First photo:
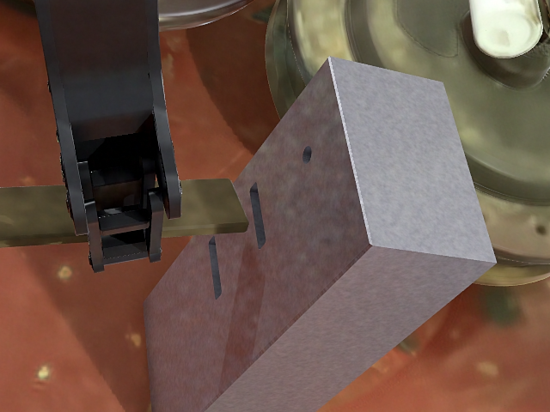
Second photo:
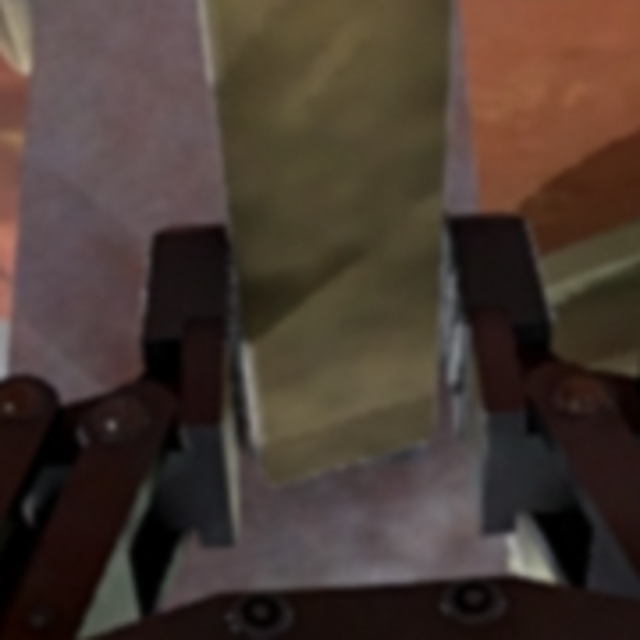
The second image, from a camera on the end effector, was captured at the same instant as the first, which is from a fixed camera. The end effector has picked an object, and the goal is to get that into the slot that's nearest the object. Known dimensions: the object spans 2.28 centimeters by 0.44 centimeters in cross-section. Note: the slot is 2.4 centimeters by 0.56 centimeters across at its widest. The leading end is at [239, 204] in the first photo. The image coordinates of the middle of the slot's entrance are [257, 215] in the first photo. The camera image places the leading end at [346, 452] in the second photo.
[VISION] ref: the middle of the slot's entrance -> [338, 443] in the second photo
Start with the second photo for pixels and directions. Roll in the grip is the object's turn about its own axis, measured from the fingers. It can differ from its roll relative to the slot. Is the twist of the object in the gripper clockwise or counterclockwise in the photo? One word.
counterclockwise

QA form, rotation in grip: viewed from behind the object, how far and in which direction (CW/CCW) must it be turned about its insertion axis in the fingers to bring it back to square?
15° CW

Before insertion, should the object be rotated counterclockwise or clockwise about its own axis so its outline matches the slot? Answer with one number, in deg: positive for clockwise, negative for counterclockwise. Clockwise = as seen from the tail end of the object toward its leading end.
15

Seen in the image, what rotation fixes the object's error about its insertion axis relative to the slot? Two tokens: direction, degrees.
clockwise 15
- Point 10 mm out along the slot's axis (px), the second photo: [345, 418]
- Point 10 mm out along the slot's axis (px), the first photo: [230, 211]
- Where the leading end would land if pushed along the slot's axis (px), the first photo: [263, 208]

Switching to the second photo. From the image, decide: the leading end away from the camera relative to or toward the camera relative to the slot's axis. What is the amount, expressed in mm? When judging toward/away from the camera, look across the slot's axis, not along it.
Toward, 4 mm

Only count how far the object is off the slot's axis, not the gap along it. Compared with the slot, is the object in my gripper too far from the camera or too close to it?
It's too close to the camera.
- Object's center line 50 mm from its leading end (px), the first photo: [84, 212]

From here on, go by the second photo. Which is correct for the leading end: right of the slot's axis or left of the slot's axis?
Right

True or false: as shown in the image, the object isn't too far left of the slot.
True
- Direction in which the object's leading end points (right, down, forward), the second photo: [0.04, 0.75, 0.66]

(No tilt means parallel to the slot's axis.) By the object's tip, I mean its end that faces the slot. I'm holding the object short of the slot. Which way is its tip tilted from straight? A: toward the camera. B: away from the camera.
A

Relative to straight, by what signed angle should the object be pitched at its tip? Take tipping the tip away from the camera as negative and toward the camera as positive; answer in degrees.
-8°
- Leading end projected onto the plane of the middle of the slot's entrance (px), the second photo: [340, 473]
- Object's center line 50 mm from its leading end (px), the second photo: [337, 220]

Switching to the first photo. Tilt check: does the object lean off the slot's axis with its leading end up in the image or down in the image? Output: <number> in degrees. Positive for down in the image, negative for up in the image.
-11

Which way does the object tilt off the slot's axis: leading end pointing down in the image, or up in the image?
Up
